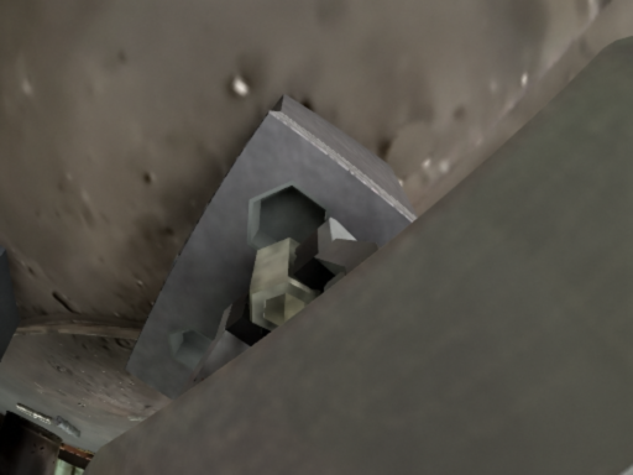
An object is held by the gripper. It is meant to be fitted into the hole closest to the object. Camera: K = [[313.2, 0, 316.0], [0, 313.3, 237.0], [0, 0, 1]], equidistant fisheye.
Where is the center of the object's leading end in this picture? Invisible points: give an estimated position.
(287, 267)

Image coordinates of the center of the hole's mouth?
(287, 226)

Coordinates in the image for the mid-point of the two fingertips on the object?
(291, 277)

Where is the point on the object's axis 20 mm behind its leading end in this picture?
(285, 306)

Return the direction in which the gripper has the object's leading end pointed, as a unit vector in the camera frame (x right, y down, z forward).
[-0.05, -0.49, 0.87]

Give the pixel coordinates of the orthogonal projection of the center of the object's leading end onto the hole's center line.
(286, 229)

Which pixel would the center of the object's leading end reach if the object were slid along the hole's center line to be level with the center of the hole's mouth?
(288, 263)

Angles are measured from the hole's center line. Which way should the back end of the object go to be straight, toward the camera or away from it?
Toward the camera, by 6°.

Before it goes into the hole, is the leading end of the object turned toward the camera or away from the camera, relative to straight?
toward

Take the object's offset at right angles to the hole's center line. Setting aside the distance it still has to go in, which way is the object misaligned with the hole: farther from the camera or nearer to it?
Farther

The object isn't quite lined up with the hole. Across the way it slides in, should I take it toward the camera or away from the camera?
toward

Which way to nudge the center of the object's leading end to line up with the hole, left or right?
Left

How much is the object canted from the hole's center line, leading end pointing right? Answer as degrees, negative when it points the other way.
-8

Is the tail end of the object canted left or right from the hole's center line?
Right
